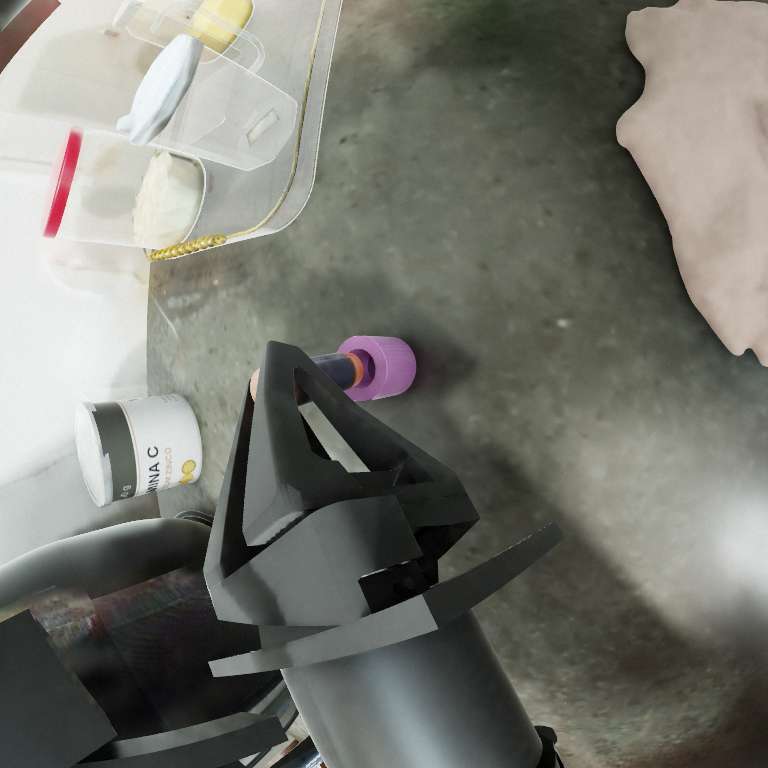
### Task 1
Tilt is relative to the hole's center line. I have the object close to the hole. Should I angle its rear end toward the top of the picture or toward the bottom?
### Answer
Top
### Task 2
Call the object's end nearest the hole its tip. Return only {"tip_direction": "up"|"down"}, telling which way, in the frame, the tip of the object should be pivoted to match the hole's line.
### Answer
{"tip_direction": "down"}
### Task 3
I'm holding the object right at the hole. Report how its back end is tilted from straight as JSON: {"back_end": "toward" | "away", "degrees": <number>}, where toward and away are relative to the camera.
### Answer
{"back_end": "toward", "degrees": 5}
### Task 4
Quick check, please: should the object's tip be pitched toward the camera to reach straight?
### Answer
Yes
